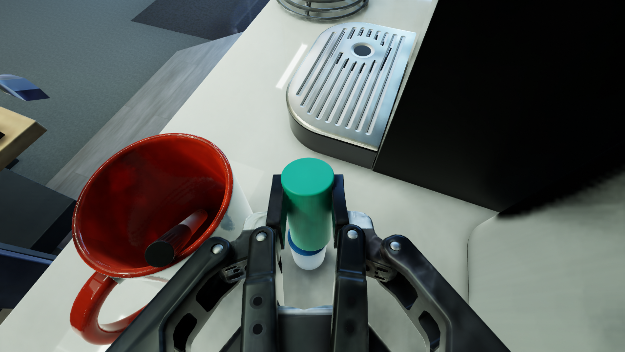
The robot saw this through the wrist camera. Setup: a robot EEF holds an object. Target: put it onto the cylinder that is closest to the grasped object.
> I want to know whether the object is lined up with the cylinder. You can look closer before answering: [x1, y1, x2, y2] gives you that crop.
[250, 130, 400, 280]
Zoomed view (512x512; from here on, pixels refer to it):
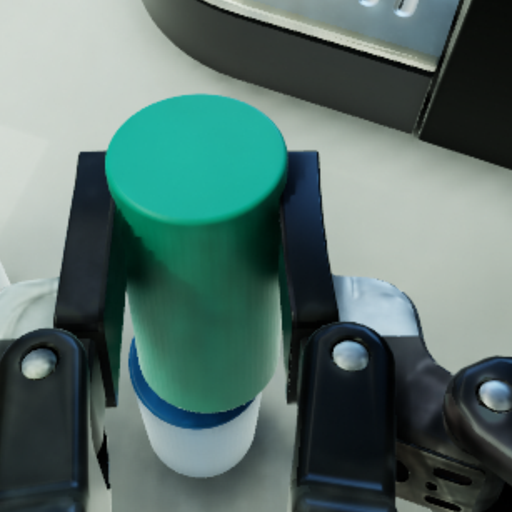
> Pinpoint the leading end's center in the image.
(209,350)
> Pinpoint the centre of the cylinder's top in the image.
(197,357)
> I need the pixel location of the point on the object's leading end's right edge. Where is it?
(279,345)
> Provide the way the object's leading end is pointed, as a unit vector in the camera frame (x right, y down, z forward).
[0.03, 0.69, 0.72]
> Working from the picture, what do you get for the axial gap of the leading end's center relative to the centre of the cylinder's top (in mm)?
4.2
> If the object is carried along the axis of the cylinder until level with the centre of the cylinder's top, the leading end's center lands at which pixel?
(209,355)
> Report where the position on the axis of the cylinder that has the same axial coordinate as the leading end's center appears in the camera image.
(196,351)
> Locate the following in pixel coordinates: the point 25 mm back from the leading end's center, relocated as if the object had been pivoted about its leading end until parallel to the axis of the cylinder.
(207,309)
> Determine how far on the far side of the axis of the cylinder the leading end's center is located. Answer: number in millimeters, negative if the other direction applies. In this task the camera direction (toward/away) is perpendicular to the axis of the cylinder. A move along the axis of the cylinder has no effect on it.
0.2
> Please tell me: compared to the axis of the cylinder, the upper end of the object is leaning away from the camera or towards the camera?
away
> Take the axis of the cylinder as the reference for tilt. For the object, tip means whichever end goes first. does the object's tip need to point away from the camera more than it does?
yes
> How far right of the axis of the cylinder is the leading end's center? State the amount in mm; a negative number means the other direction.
2.6
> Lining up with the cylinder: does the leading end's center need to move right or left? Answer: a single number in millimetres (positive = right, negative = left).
-2.6
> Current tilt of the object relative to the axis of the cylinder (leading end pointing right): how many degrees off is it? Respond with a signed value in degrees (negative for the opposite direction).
0
